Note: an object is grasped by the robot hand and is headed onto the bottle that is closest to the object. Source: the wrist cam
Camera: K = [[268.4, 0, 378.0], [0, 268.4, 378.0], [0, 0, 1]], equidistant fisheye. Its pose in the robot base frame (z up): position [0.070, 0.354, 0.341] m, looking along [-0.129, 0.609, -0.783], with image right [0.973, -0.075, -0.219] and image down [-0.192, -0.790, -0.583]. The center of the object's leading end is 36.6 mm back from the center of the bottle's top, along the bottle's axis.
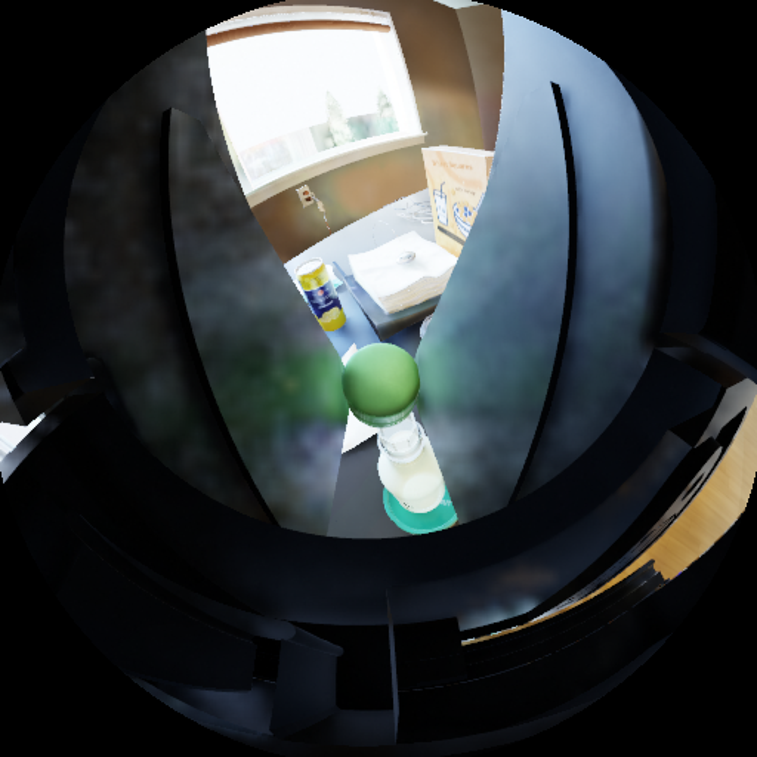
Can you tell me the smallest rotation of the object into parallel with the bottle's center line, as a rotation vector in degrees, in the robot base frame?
[-17, -10, 0]
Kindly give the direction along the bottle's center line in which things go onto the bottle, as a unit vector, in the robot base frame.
[0.00, 0.00, -1.00]
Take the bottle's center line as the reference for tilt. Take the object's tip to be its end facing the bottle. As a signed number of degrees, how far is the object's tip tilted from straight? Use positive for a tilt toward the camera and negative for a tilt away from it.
-18°
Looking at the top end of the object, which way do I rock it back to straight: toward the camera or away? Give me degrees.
Away from the camera, 18°
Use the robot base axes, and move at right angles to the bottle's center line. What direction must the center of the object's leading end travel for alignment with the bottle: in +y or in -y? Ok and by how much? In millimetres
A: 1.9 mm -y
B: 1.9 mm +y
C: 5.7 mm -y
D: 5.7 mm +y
D
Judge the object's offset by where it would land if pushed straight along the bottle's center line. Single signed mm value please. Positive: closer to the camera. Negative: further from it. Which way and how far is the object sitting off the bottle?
5.6
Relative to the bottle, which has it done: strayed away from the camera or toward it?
toward
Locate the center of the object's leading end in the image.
[381, 393]
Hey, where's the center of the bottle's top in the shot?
[395, 424]
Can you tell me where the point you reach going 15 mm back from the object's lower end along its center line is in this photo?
[380, 379]
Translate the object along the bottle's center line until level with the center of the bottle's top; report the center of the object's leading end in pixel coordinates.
[397, 434]
